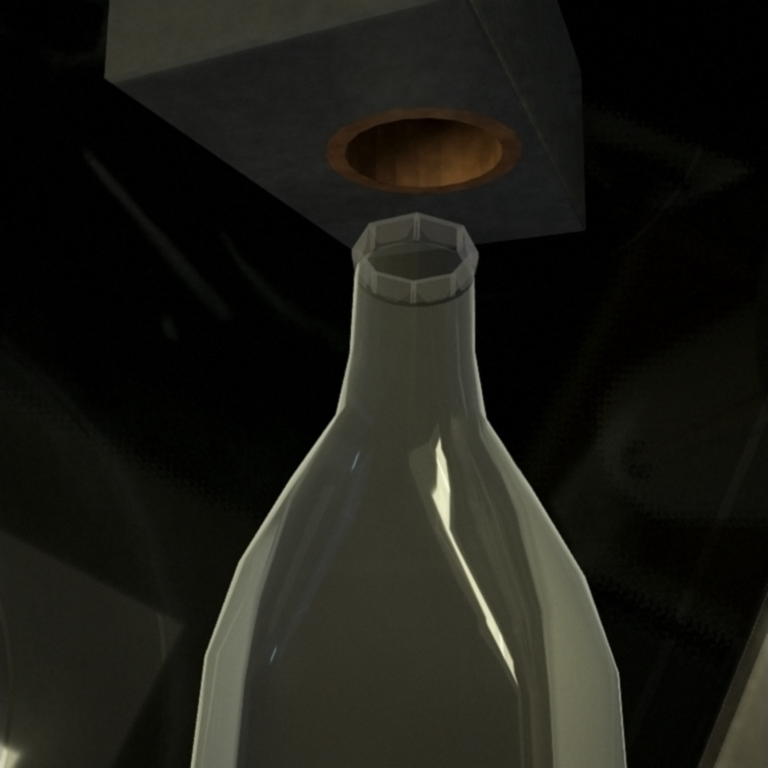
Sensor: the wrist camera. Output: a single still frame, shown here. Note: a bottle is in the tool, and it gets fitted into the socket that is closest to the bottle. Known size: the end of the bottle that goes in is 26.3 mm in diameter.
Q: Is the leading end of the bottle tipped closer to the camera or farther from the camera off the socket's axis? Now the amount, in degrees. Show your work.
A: If it were straight, the bottle would be seen about 72° from end-on
It's seen about 56° from end-on
Its tail end leans 72 - 56 = 16° closer to the camera, so its leading end points farther from the camera
Answer: farther, 16 degrees
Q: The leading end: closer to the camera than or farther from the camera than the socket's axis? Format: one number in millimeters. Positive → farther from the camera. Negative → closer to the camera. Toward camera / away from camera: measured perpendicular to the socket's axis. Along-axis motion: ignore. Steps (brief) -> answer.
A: Leading end at (415, 250), socket at (423, 155)
Gap along the axis ≈ 16.0 mm
Pushed straight in, it lands at (415, 176)
Its miss has a component of 20.4 px farther from the camera
Scale that way ≈ 2.1 px/mm
Offset = 20.4 / 2.1 = 9.7 mm
Answer: 9.7
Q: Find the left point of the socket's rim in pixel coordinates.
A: (344, 156)
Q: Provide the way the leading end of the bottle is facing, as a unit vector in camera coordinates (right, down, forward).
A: [0.04, -0.91, 0.42]
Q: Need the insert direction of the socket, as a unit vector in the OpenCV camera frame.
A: [0.01, -0.99, 0.15]
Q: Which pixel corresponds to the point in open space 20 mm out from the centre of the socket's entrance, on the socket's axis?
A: (423, 254)
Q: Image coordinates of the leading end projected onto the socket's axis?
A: (423, 234)
